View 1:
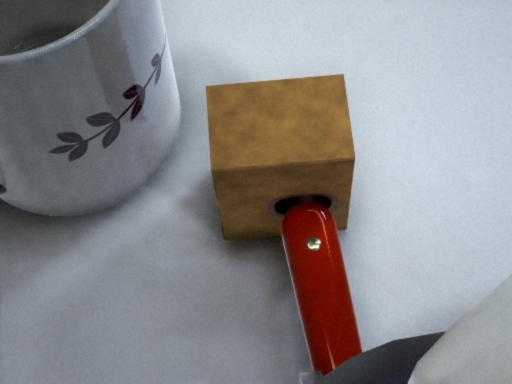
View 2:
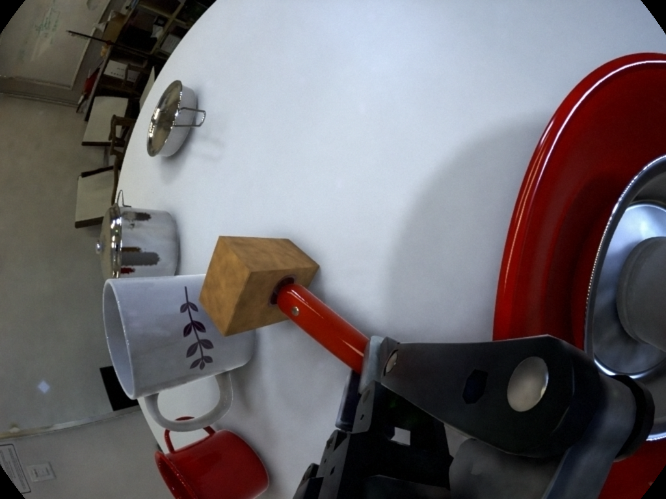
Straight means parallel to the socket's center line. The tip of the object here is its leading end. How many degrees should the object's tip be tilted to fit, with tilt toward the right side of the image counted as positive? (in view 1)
6°
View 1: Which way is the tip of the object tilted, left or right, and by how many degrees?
Left, 6 degrees
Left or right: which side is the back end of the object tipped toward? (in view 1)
Right
